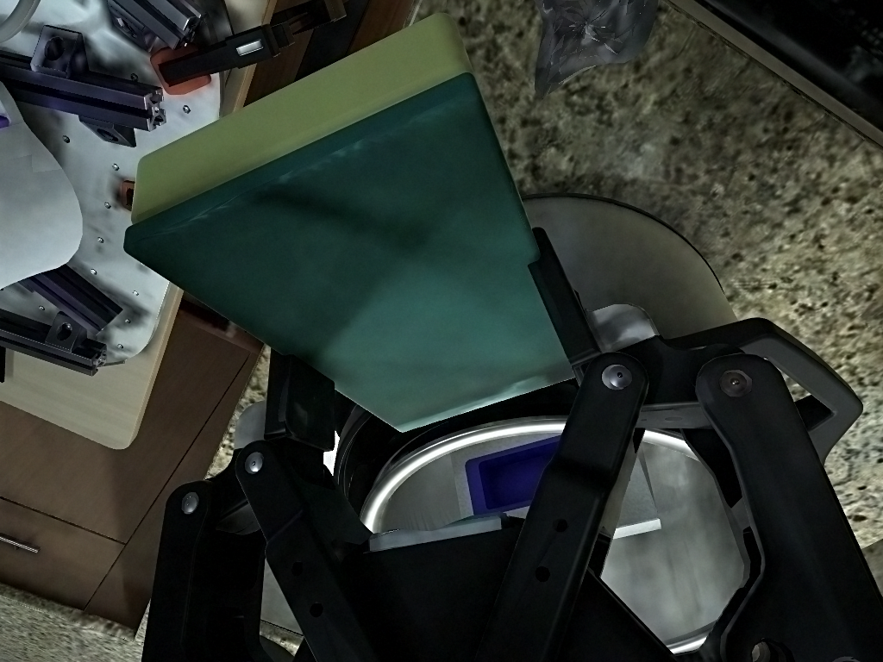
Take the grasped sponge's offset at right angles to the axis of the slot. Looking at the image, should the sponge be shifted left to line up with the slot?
Yes

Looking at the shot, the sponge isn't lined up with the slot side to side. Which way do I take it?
Left

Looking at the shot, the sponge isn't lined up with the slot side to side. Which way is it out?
Right

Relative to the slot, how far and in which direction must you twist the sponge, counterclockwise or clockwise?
Twist it 2° clockwise.

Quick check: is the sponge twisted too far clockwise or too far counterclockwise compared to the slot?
counterclockwise

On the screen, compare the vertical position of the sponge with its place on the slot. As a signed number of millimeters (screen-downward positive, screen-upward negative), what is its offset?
-9 mm
